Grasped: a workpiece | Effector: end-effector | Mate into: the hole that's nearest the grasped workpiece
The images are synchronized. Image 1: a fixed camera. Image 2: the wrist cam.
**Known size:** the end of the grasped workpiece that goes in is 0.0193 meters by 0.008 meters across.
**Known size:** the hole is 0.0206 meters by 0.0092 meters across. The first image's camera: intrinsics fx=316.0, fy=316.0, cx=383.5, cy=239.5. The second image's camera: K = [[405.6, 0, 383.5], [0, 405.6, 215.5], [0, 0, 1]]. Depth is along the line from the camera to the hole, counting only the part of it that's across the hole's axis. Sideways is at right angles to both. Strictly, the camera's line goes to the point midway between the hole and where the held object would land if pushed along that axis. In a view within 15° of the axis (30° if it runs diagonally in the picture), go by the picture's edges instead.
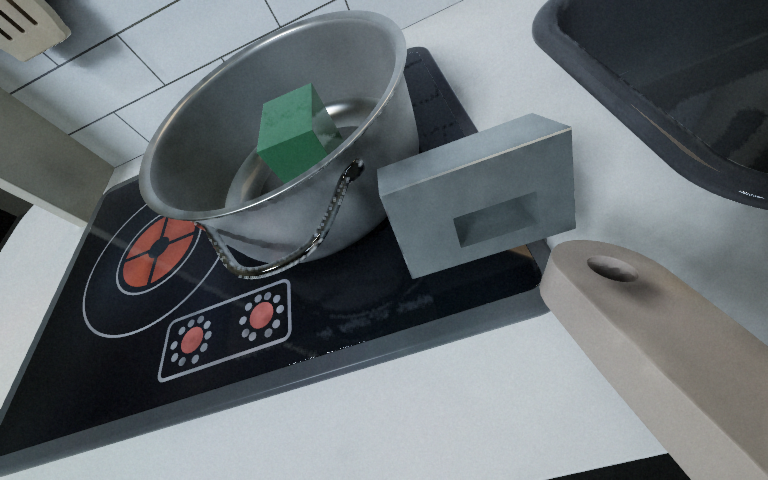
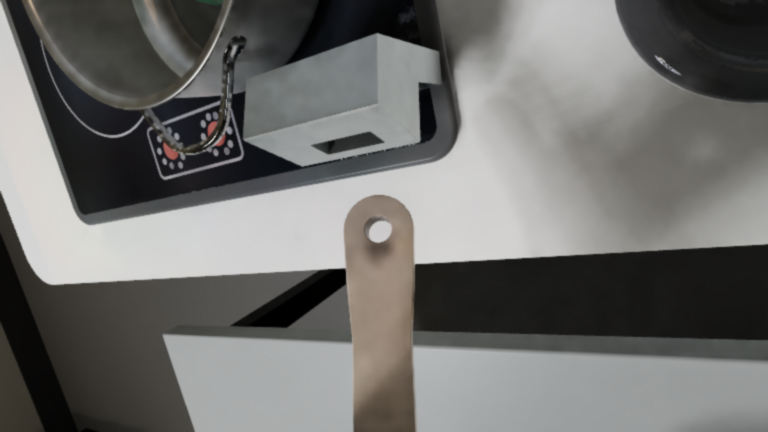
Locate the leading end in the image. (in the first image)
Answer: x=572, y=255
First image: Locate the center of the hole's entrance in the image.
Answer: x=496, y=220
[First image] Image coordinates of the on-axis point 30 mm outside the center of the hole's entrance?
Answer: x=559, y=302
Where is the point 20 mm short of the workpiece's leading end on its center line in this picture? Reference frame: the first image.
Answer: x=649, y=330
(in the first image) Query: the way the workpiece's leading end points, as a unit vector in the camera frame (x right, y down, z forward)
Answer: [-0.06, -0.51, 0.86]
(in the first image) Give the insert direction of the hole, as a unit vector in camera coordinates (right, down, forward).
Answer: [-0.05, -0.51, 0.86]
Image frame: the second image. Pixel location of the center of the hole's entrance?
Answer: x=347, y=143
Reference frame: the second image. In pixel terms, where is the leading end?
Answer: x=379, y=198
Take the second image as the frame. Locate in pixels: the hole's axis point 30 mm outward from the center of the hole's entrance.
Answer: x=347, y=243
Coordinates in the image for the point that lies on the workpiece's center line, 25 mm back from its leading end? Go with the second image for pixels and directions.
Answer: x=381, y=287
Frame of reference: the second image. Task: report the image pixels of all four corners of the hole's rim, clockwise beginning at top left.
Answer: x=310, y=145, x=370, y=131, x=385, y=142, x=328, y=154
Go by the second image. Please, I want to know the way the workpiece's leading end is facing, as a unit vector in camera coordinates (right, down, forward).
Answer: [-0.03, -0.98, 0.20]
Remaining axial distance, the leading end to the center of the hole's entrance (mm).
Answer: 17.3 mm
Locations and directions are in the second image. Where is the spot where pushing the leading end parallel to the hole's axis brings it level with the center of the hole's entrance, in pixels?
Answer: x=378, y=141
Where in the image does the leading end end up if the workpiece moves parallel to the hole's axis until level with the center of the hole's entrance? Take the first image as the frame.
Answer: x=534, y=217
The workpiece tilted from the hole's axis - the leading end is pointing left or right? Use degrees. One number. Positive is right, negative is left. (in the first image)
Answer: 0
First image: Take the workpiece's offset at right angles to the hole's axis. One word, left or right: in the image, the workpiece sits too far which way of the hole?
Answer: right
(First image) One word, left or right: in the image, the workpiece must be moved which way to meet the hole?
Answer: left
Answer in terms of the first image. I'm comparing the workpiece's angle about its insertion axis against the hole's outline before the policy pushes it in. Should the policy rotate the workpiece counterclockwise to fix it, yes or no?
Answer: Yes.
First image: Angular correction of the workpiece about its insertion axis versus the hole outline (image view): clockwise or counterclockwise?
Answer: counterclockwise
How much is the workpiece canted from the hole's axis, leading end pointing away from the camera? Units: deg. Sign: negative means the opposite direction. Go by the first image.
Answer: -1
